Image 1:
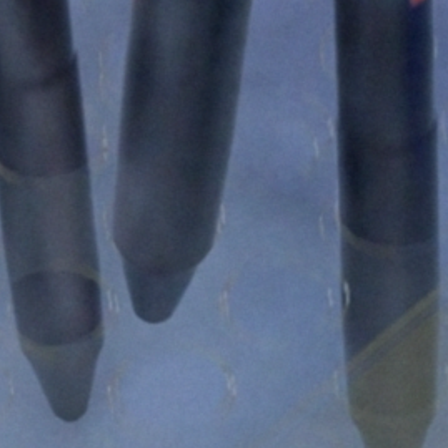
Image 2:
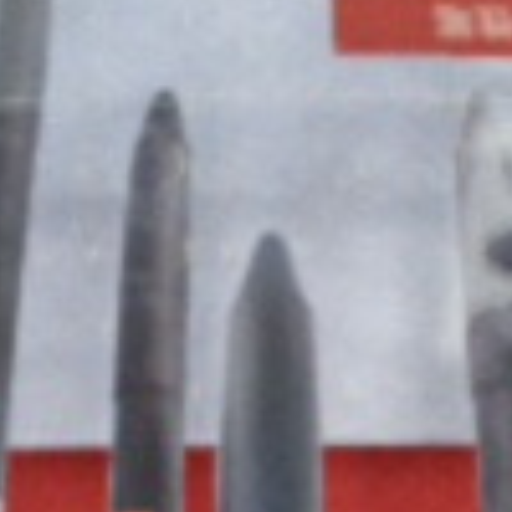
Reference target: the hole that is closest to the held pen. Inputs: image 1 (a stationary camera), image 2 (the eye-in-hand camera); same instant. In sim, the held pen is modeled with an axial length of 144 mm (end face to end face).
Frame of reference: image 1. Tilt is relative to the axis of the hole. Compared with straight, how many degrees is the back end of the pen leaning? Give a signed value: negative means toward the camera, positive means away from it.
-4°
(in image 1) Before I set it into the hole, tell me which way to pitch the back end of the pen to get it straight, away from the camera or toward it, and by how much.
Away from the camera by 4°
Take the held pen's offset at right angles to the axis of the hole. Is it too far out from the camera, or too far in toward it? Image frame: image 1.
Too far out from the camera, 2 mm.
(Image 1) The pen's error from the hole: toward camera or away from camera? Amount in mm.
Away from camera, 2 mm.
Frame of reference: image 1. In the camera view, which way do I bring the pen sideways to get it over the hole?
To the right
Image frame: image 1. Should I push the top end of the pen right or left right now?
Left
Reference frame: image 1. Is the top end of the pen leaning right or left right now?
Right
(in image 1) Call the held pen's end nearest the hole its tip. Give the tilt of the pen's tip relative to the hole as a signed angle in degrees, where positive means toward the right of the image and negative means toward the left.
-6°
